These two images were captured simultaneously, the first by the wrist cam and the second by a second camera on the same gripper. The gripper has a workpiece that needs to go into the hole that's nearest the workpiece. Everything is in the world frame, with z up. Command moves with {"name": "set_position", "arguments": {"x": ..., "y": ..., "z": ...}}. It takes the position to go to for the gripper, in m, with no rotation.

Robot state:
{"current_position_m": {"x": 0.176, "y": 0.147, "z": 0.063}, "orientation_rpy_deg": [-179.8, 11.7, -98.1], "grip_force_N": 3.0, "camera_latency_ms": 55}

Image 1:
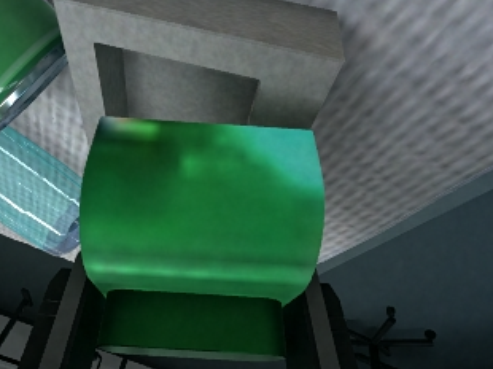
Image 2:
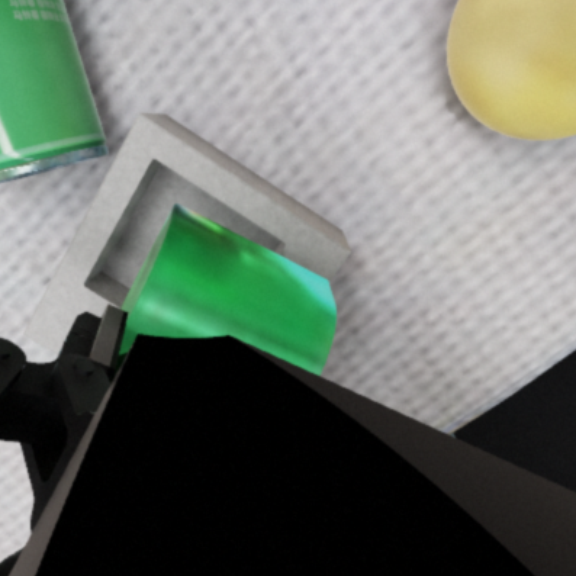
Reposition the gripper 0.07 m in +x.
{"name": "set_position", "arguments": {"x": 0.246, "y": 0.147, "z": 0.063}}

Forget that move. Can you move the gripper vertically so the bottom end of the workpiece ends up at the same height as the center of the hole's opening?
{"name": "set_position", "arguments": {"x": 0.176, "y": 0.147, "z": 0.034}}
